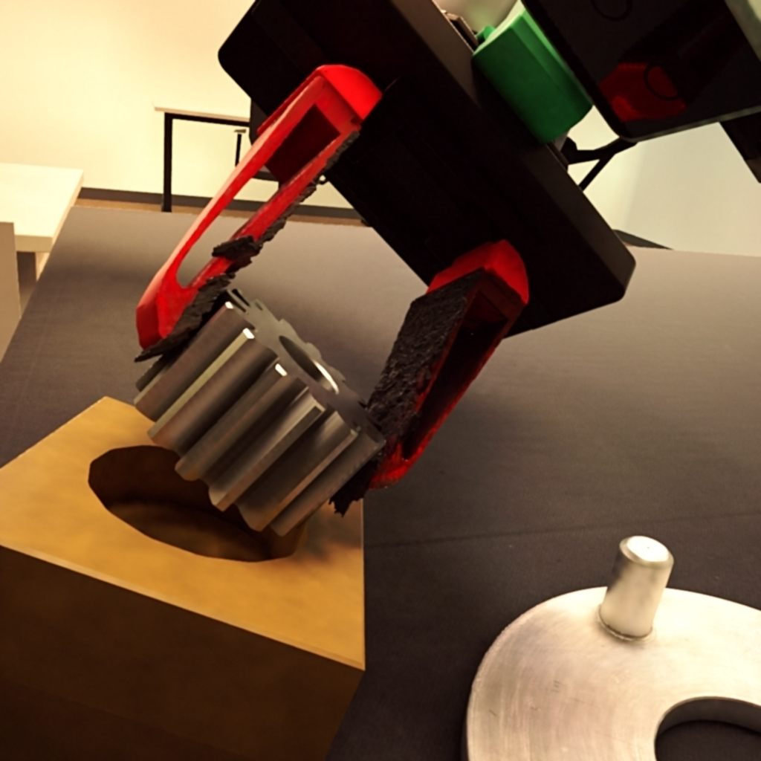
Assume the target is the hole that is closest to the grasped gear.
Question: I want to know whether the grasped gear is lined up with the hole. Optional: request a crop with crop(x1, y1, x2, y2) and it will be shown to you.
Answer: crop(70, 250, 480, 660)
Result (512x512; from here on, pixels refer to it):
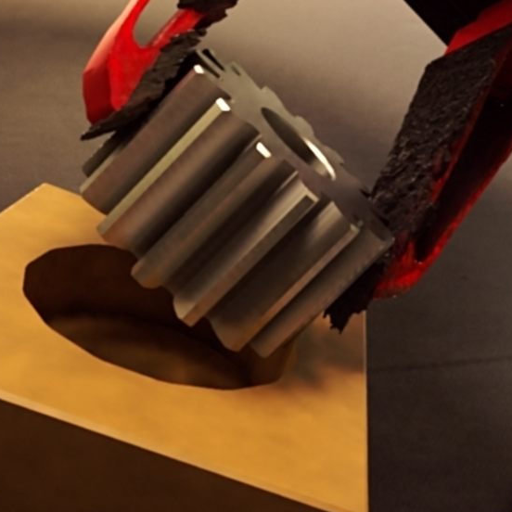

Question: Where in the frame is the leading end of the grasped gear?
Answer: [188, 255]

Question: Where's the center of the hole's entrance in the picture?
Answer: [166, 309]

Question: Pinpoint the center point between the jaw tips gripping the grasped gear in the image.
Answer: [223, 223]

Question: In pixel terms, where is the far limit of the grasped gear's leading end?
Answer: [204, 214]

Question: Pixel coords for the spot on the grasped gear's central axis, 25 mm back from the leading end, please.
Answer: [297, 144]

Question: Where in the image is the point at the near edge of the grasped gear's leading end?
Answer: [166, 310]

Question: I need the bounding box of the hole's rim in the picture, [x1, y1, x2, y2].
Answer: [22, 245, 296, 389]

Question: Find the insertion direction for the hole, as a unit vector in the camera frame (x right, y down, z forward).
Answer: [-0.38, 0.91, 0.19]

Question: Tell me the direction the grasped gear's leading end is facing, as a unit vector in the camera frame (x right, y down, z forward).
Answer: [-0.70, 0.70, 0.12]

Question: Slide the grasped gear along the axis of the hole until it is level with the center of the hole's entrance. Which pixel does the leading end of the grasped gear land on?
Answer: [169, 304]

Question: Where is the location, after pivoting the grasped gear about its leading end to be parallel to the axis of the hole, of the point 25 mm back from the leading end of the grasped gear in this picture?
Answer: [243, 110]

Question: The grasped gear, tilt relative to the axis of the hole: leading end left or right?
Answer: left

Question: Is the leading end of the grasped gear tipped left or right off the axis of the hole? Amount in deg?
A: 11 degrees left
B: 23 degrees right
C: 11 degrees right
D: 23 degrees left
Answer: D

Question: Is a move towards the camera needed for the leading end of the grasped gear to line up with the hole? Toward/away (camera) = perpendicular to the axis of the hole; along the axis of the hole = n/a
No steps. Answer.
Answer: yes

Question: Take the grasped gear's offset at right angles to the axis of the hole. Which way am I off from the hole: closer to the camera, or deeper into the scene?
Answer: Deeper into the scene.
